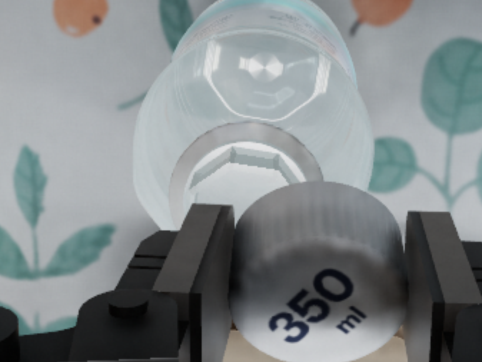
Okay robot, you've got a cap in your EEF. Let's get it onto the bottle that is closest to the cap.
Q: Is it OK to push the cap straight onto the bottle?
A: No. Swing the cap's tail end 21° closer to the camera, pivoting on its leading end. Move the cap 13 mm left and 2 mm farther from the camera. Then push it straight on.
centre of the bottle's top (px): (244, 222)
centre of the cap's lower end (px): (316, 246)
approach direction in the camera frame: [0.01, -0.22, 0.98]
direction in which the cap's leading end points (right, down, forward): [0.00, -0.56, 0.83]
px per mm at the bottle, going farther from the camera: 5.0
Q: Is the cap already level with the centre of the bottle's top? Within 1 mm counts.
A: no
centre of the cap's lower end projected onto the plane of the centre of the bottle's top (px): (314, 216)
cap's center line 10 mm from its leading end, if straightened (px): (318, 269)
